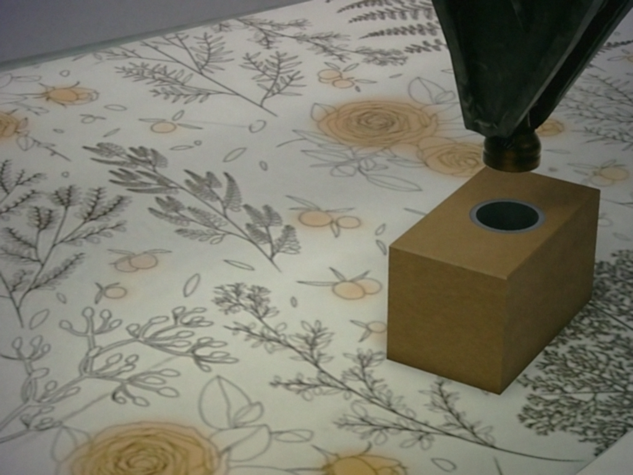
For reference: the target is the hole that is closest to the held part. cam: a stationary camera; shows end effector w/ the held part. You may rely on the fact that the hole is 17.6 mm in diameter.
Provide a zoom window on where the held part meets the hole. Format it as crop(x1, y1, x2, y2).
crop(430, 110, 590, 270)
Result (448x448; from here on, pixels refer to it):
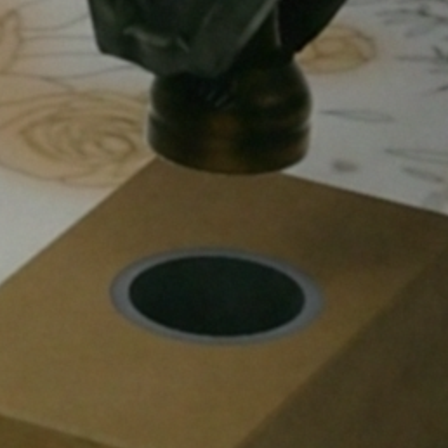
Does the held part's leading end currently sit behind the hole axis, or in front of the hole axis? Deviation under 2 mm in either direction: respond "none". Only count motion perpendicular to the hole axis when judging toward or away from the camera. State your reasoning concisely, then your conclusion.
Lower end at [226, 145], hole at [216, 295]
Gap along the axis ≈ 16.6 mm
Pushed straight in, it lands at [218, 295]
Its miss has a component of 0.3 px away from the viewer
Scale that way ≈ 4.58 px/mm
Offset = 0.3 / 4.58 = 0.1 mm
Final answer: none
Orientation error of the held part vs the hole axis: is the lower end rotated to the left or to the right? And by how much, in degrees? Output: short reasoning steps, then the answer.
Lower end at [226, 145]
10 mm back along its center line: [235, 50]
If it were straight, that would be at [232, 52]
The difference has a component of 2.8 px to the right
At about 10.36 px/mm, that's 2.8 / 10.36 = 0.3 mm
Its rear end leans asin(0.3 / 10) = 2° that way, so its lower end points to the left
Final answer: Left, 2 degrees
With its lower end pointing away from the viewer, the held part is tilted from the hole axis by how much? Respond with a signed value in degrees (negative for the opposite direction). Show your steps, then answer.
Lower end at [226, 145]
10 mm back along its center line: [235, 50]
If it were straight, that would be at [232, 52]
The difference has a component of 2.4 px away from the viewer
At about 4.25 px/mm, that's 2.4 / 4.25 = 0.6 mm
Its rear end leans asin(0.6 / 10) = 3° that way, so its lower end points toward the viewer
Final answer: -3
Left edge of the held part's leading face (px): [143, 138]
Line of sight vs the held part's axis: 68 degrees
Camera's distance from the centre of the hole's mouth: 49.4 cm
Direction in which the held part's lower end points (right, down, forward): [-0.03, 0.90, 0.42]
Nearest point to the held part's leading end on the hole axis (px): [225, 145]
